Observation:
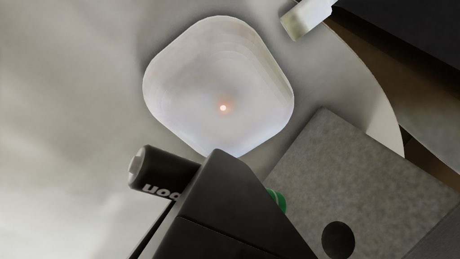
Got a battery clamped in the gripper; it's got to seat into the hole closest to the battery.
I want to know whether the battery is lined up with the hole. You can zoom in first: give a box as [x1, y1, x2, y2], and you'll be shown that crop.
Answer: [220, 109, 370, 259]
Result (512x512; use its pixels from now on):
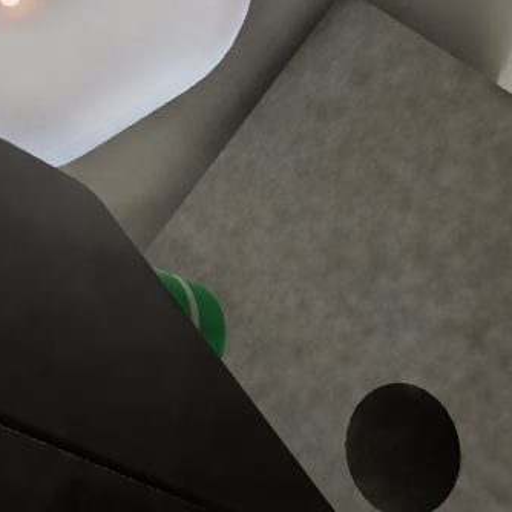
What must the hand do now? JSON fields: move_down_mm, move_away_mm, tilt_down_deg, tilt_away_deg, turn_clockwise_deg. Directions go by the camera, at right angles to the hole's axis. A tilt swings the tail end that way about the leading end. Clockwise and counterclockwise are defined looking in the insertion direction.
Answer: {"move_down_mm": 3.4, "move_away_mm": -0.9, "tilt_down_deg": -1, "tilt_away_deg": 0, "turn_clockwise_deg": 0}
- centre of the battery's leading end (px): (186, 342)
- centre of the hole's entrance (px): (399, 448)
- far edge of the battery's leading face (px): (147, 331)
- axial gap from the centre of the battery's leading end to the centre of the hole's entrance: 31.8 mm
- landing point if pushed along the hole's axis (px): (398, 413)
